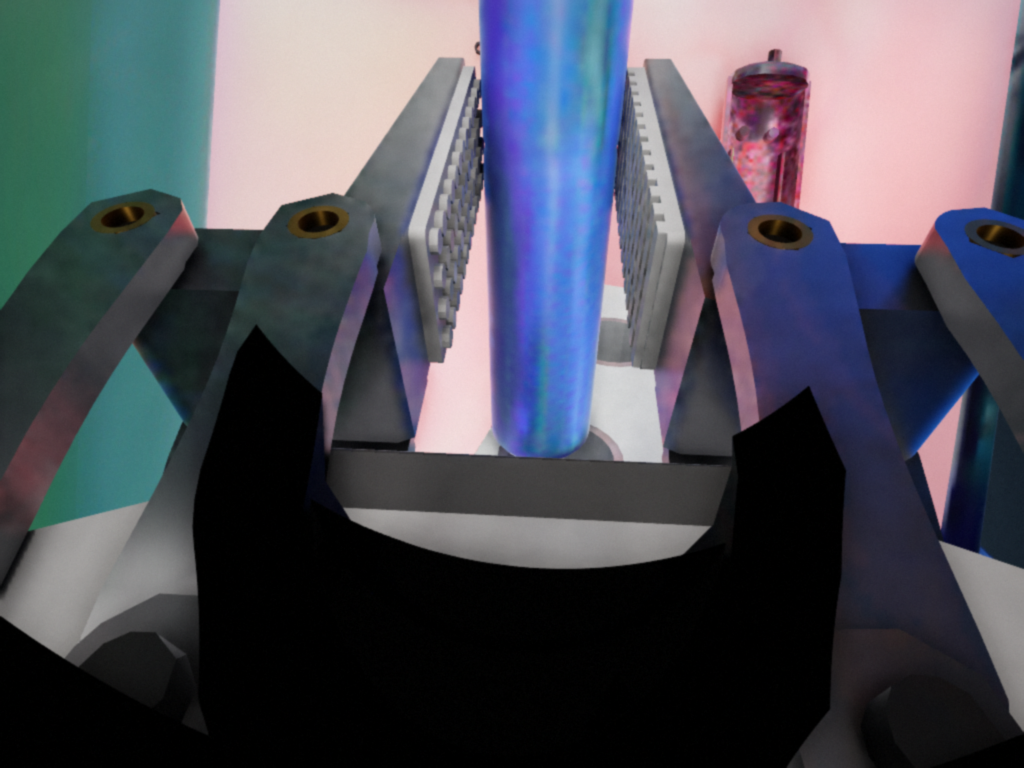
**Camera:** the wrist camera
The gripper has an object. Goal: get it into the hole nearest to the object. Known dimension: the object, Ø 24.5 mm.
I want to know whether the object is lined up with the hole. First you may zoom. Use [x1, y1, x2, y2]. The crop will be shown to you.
[140, 30, 730, 620]
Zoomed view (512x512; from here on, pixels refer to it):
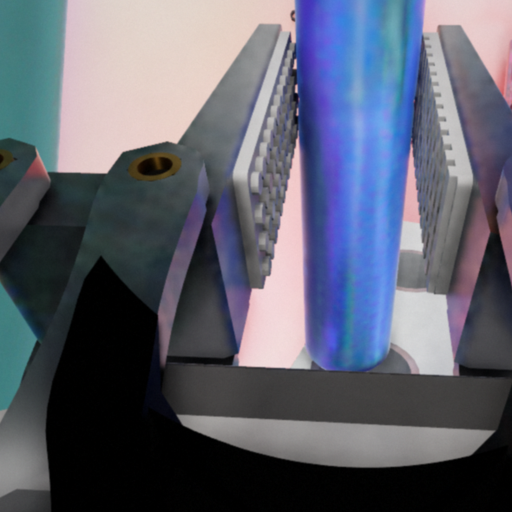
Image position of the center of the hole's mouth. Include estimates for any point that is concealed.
[364, 370]
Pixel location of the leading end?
[347, 349]
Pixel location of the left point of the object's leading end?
[307, 346]
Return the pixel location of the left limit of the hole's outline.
[318, 367]
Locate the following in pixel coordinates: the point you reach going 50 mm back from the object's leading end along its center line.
[352, 191]
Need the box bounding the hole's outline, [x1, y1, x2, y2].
[318, 341, 411, 404]
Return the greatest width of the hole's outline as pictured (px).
93 px
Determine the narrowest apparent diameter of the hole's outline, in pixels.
62 px
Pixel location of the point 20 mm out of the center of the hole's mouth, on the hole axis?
[369, 314]
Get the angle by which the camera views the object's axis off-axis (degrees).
48°
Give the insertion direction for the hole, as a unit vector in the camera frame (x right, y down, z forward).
[-0.01, 0.82, 0.58]
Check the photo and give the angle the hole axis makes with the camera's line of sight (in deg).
48°
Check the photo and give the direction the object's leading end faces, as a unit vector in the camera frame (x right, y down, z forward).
[0.00, 0.79, 0.61]
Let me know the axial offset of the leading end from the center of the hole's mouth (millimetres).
2 mm
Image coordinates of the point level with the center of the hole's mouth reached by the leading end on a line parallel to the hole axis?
[346, 354]
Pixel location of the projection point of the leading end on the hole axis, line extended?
[365, 364]
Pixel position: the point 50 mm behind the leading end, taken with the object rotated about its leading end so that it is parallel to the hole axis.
[355, 187]
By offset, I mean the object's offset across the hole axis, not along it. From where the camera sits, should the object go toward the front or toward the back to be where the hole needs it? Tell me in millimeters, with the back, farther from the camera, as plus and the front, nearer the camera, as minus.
-6 mm
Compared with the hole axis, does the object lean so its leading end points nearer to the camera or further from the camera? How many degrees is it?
Further, 2°
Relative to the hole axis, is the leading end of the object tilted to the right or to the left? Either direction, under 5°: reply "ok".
ok
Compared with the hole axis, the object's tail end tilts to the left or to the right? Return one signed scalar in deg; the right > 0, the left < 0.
-1
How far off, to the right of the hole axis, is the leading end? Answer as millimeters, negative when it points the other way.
-6
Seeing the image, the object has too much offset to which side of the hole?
The left
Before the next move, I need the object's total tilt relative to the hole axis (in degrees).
2°
